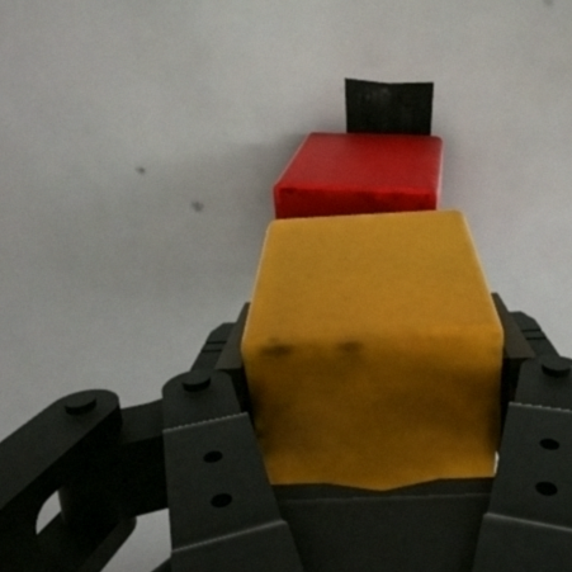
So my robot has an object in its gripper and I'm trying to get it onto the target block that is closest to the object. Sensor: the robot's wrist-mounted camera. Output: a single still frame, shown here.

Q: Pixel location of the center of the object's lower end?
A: (370, 291)
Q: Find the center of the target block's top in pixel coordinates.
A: (353, 263)
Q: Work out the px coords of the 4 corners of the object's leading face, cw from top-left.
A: (268, 217), (462, 206), (459, 357), (289, 365)
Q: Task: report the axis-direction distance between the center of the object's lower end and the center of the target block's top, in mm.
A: 21.4 mm
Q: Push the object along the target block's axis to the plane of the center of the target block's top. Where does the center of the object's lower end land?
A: (380, 249)
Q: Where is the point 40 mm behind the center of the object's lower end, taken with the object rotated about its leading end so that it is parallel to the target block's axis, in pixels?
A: (342, 402)
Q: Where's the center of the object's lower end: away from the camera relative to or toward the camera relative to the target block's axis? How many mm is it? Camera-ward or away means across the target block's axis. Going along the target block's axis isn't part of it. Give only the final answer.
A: Toward, 6.9 mm
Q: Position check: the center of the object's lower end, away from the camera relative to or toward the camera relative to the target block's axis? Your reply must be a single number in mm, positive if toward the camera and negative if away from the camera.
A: 6.9
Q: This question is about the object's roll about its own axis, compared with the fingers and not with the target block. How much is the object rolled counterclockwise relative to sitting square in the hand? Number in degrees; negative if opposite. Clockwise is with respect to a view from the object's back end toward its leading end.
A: 1
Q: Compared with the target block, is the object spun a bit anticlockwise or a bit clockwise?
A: anticlockwise
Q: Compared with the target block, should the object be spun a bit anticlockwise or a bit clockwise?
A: clockwise
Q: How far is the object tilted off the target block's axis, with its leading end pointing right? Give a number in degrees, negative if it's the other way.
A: -10
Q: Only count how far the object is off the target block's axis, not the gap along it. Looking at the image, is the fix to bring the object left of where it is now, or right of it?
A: The fix is to bring it left.
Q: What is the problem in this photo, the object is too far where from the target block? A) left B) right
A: B
